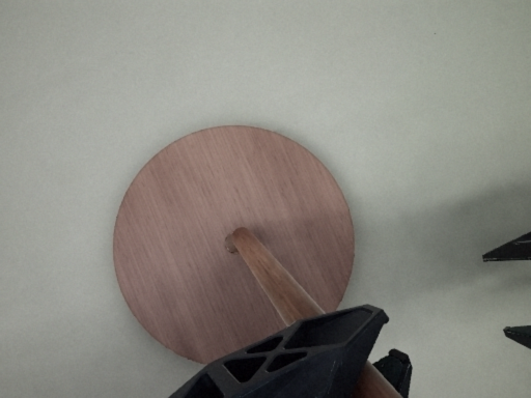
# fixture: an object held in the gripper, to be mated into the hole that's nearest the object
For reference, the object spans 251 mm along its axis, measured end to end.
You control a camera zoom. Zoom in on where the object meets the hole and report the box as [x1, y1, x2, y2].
[190, 190, 300, 300]
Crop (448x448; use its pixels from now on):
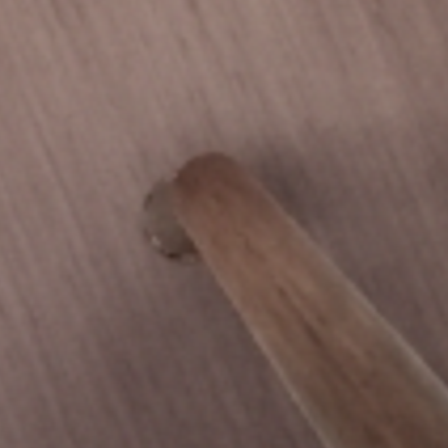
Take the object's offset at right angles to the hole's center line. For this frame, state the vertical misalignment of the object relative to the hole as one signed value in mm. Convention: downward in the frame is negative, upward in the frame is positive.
+3.5 mm
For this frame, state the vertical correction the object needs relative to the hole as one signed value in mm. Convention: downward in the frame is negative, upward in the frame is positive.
-3.5 mm
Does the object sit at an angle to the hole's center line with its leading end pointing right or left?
Left
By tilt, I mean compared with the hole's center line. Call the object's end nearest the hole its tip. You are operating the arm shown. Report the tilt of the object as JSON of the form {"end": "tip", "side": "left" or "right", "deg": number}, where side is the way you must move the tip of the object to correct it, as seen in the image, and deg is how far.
{"end": "tip", "side": "right", "deg": 10}
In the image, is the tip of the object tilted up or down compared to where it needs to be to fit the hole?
up
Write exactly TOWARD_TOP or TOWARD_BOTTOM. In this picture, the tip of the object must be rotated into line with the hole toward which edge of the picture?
TOWARD_BOTTOM
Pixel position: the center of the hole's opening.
(188, 216)
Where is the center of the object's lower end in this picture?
(211, 191)
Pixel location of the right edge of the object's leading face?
(251, 190)
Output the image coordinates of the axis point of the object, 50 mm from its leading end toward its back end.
(288, 294)
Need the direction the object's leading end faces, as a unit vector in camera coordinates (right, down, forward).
[-0.24, -0.14, 0.96]
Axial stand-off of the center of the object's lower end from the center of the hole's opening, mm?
Hard to tell from nearly end-on: about 0 to 10 mm. A side view would settle it.
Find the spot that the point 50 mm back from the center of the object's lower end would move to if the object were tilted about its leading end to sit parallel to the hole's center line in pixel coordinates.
(211, 189)
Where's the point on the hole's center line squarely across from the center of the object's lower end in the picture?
(188, 216)
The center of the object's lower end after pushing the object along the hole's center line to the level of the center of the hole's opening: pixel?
(210, 191)
